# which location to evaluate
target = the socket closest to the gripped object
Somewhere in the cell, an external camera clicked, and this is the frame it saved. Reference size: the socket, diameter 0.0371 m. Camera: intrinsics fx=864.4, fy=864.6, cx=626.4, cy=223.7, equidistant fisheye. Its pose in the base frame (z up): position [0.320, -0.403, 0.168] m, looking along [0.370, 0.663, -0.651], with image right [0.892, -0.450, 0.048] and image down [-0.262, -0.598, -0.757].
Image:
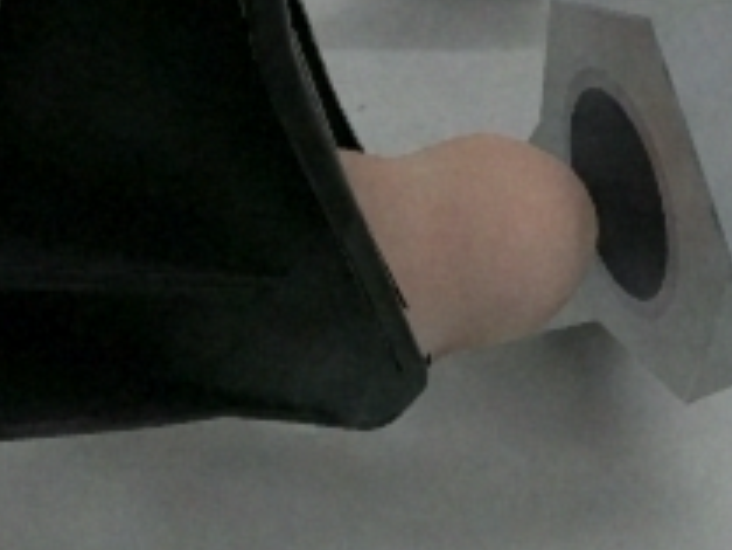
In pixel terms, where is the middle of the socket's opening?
(614, 195)

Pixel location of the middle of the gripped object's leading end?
(592, 209)

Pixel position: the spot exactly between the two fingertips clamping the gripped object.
(409, 271)

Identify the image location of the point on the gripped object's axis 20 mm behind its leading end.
(480, 240)

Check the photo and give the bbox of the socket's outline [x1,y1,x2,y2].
[569, 87, 667, 301]

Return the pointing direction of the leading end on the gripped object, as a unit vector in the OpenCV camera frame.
[0.90, -0.25, 0.37]

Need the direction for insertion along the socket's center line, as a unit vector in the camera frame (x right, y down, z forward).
[0.89, -0.26, 0.37]

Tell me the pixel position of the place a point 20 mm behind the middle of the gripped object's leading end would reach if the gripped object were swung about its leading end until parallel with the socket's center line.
(481, 241)

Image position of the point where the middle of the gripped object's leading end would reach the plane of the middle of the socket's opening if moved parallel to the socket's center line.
(613, 203)

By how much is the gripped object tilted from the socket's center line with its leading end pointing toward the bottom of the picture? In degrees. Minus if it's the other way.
1

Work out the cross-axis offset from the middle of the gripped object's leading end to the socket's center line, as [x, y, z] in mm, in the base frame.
[0.0, -0.1, 1.9]

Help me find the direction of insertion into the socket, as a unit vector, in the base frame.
[1.00, 0.00, 0.00]

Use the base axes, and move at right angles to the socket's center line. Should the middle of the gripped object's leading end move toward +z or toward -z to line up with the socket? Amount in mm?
2 mm +z
